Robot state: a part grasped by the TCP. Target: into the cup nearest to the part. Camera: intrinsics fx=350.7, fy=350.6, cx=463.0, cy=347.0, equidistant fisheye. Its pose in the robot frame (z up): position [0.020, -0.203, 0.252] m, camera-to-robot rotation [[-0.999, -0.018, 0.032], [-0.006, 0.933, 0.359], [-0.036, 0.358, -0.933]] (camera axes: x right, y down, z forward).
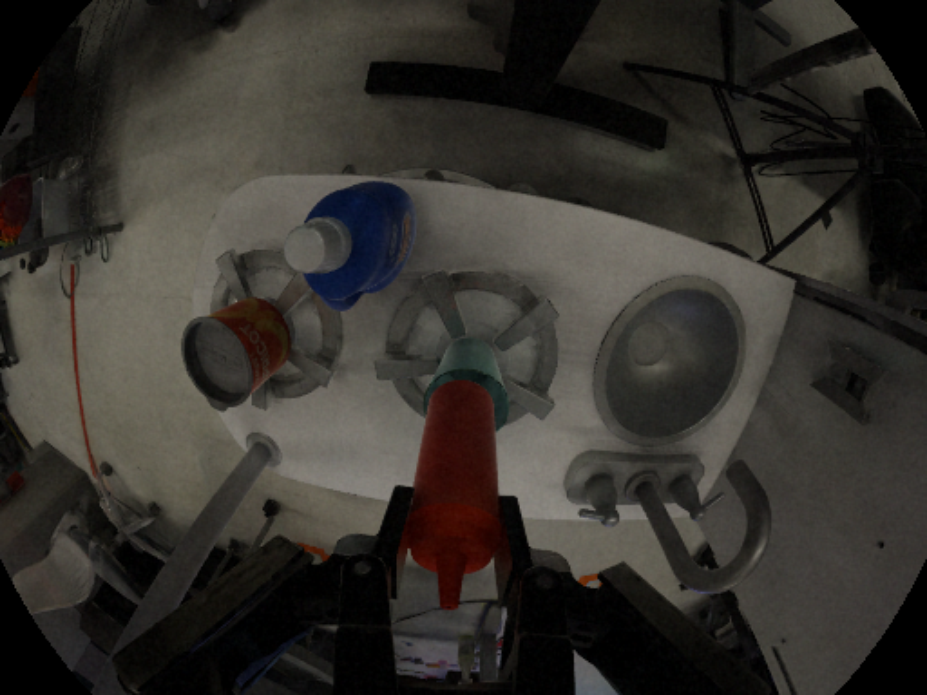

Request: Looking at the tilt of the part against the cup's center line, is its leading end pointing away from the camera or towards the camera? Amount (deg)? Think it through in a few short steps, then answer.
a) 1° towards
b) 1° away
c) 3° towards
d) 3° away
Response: Leading end at (461, 407)
50 mm back along its center line: (456, 472)
If it were straight, that would be at (456, 467)
The difference has a component of 5.1 px away from the camera
At about 1.77 px/mm, that's 5.1 / 1.77 = 2.9 mm
Its rear end leans asin(2.9 / 50) = 3° that way, so its leading end points towards the camera
Final answer: c

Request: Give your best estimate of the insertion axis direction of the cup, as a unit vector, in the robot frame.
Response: [0.00, 0.00, -1.00]

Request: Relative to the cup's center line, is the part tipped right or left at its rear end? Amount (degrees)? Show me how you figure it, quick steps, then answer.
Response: Leading end at (461, 407)
50 mm back along its center line: (456, 472)
If it were straight, that would be at (456, 467)
The difference has a component of 1.0 px right
At about 2.4 px/mm, that's 1.0 / 2.4 = 0.4 mm
Its rear end leans asin(0.4 / 50) = 0° that way
Final answer: 0°

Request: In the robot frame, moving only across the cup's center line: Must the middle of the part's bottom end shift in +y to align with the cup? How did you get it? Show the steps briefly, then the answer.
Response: Move right ≈ 2.7 mm, along [-1.00, 0.05, 0.00]
Move away from the camera ≈ 5.4 mm, along [0.05, 1.00, 0.00]
y: 2.7 × 0.05 + 5.4 × 1.0 = 5.5 mm
Final answer: yes

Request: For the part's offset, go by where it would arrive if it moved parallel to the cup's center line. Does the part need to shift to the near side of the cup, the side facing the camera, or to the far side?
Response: far
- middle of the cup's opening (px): (466, 407)
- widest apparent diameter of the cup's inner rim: 83 px
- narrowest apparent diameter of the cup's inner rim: 70 px
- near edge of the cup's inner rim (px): (468, 370)
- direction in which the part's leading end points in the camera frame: [0.03, -0.41, 0.91]
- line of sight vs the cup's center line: 31°
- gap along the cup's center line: 8.5 mm
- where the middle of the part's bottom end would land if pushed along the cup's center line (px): (461, 399)
